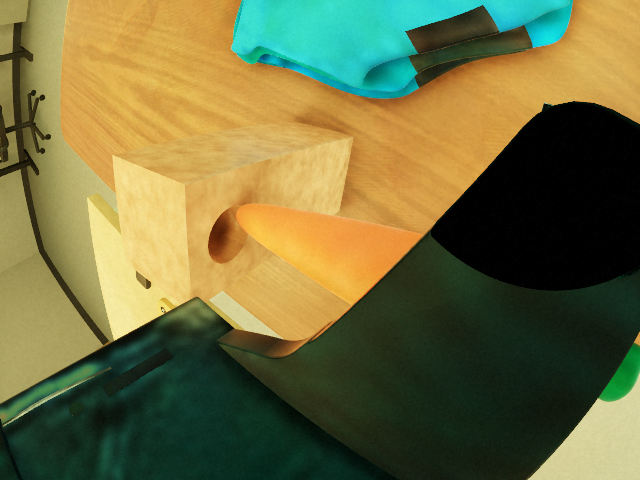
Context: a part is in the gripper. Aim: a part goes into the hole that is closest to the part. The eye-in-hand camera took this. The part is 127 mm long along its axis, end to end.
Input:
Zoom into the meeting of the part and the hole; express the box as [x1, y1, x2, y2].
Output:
[170, 40, 440, 310]
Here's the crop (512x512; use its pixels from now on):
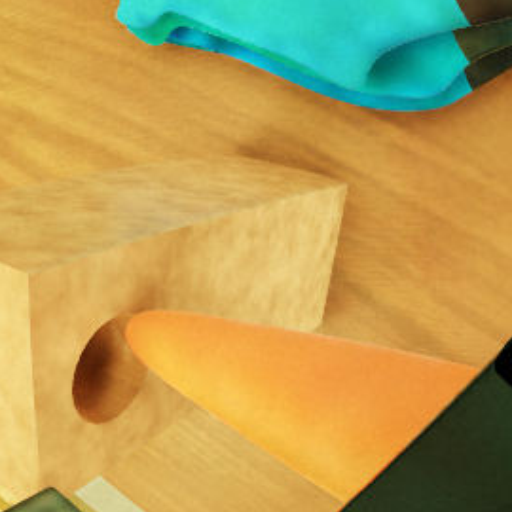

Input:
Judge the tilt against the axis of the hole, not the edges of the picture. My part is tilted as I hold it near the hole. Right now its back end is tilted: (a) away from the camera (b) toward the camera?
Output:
a

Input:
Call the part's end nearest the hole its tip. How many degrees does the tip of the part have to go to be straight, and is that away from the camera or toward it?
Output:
3°, away from the camera

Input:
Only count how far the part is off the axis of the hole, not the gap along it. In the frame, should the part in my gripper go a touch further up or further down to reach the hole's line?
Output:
down

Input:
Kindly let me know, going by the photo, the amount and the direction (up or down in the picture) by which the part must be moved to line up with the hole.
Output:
Down, 7 mm
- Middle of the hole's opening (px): (114, 370)
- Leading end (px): (130, 326)
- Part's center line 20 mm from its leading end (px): (236, 370)
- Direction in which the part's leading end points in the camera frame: [-0.88, -0.36, 0.31]
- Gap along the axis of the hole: 0 mm
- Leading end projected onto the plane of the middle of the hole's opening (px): (129, 326)
